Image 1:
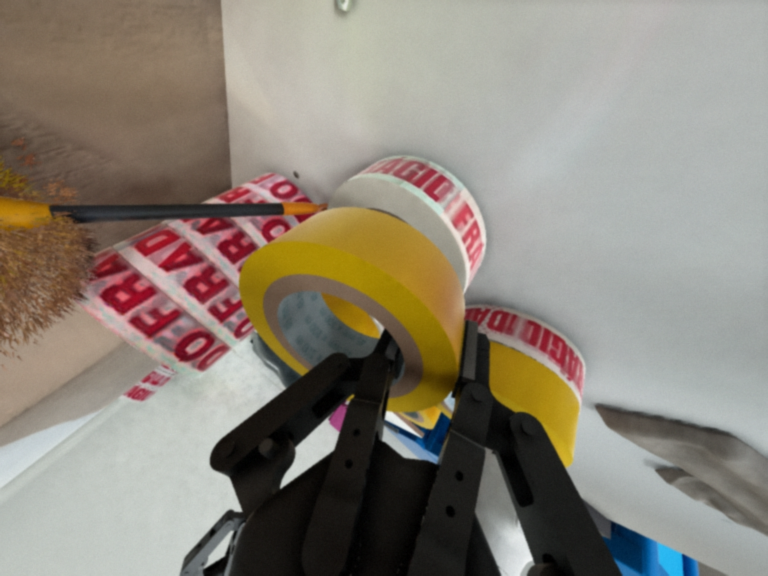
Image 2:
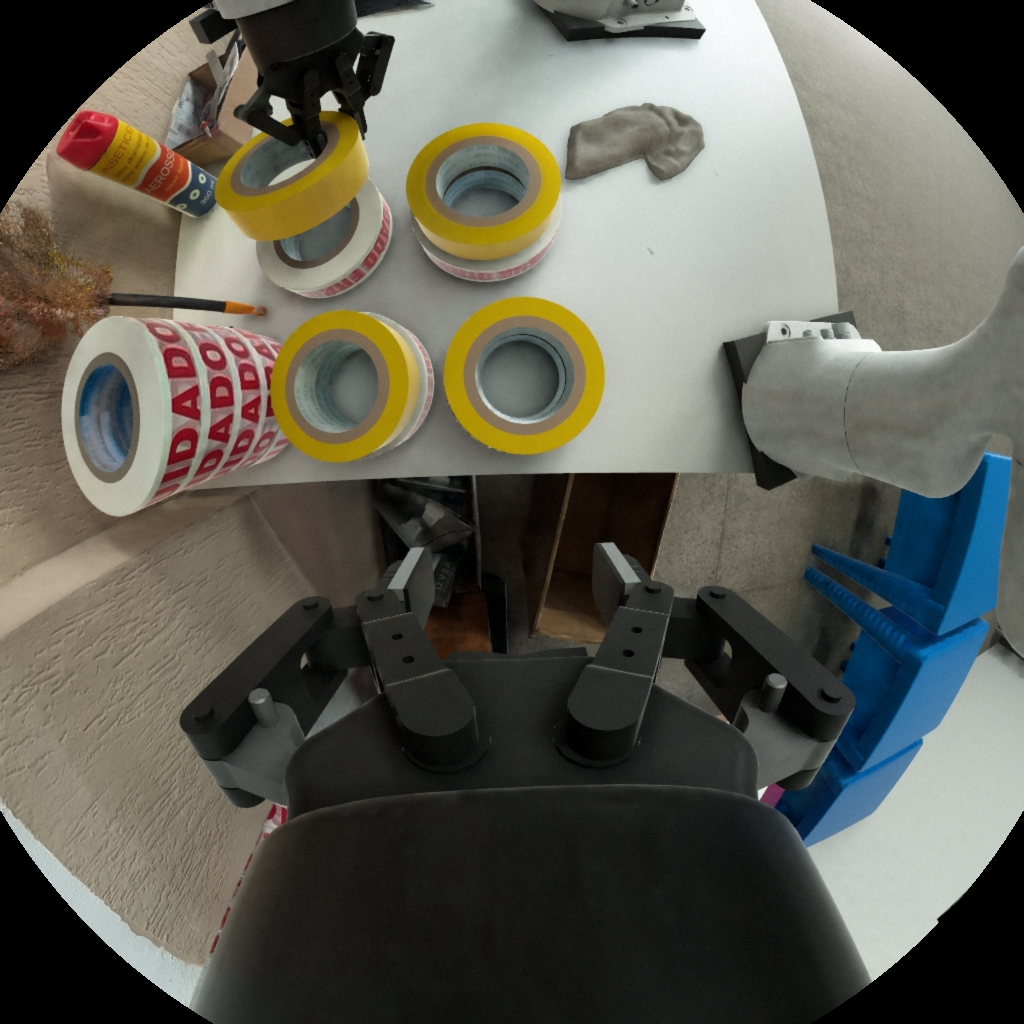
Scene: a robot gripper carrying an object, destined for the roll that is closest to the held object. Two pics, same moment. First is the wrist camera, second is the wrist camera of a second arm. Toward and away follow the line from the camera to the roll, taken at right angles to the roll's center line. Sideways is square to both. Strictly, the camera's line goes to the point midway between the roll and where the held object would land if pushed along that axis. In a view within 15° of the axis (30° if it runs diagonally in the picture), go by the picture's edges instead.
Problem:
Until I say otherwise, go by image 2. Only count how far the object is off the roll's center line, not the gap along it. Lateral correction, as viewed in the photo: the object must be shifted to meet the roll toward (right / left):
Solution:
Left

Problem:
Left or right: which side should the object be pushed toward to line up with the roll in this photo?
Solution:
left

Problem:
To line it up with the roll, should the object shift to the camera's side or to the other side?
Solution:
the camera's side

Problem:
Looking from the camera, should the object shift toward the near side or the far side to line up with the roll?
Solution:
Near side

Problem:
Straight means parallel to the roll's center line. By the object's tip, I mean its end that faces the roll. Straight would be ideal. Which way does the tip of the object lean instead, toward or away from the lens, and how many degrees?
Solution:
Toward the lens, 11°

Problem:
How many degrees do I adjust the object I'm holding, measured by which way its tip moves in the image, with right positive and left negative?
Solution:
14°
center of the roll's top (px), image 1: (387, 259)
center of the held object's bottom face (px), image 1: (367, 300)
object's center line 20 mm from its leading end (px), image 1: (355, 319)
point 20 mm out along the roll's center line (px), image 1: (373, 273)
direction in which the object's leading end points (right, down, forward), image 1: [0.35, -0.59, 0.73]
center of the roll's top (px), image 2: (314, 224)
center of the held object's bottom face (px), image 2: (299, 186)
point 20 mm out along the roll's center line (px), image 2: (305, 217)
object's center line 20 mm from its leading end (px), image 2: (291, 171)
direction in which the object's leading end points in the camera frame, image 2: [-0.06, 0.02, 1.00]
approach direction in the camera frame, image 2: [-0.02, -0.29, 0.96]
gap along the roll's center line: 50.3 mm
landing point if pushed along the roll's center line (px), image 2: (321, 206)
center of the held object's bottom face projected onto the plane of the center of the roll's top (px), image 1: (404, 258)
